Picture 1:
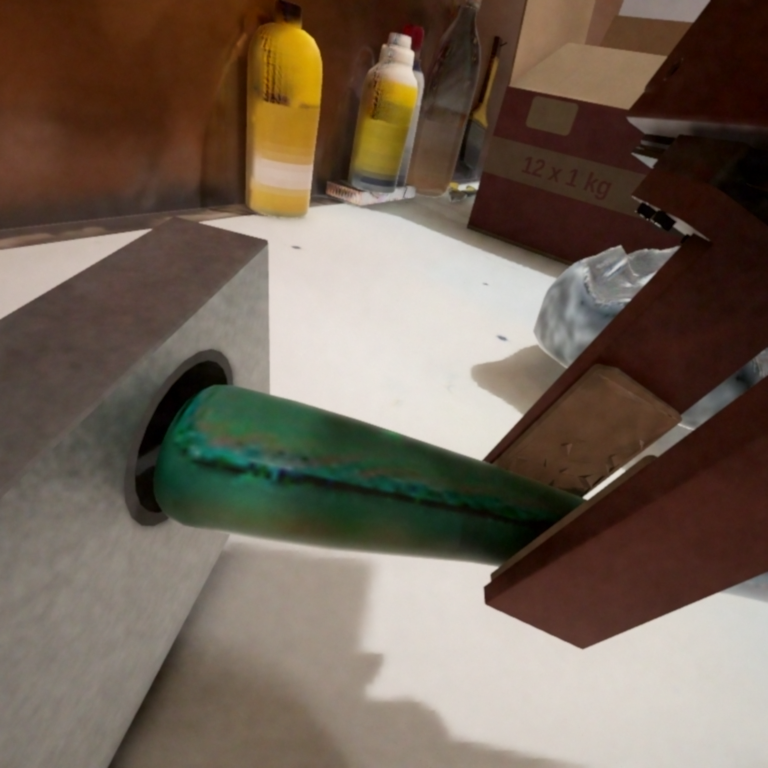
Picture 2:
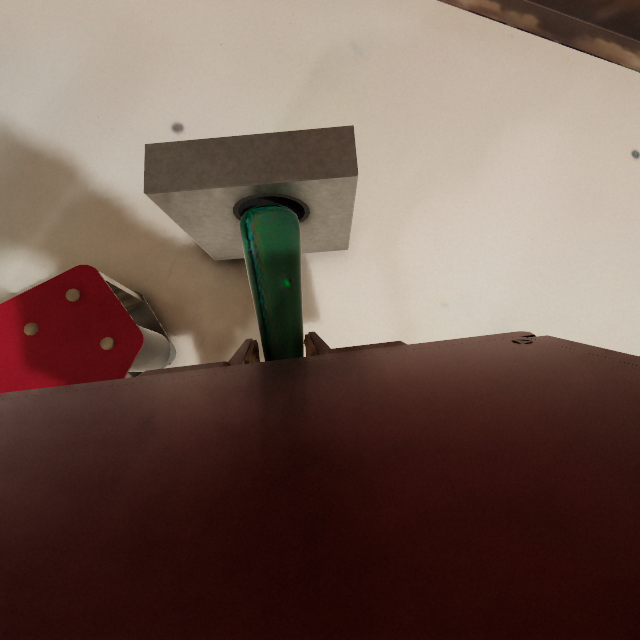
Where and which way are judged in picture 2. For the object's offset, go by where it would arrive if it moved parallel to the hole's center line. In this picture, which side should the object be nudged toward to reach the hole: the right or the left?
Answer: It should be nudged toward the right.

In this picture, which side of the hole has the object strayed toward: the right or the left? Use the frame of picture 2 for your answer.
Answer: It has strayed toward the left.

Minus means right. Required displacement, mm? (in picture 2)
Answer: -2 mm

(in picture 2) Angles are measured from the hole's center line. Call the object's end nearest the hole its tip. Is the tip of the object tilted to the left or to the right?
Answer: The tip is tilted to the left.

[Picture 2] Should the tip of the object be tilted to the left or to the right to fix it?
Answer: The tip should be tilted to the right.

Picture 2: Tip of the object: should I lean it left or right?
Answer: Right.

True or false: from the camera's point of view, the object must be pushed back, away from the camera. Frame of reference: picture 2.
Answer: False

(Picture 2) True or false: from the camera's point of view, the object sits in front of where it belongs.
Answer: False

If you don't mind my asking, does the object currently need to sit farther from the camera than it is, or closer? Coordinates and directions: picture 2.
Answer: closer
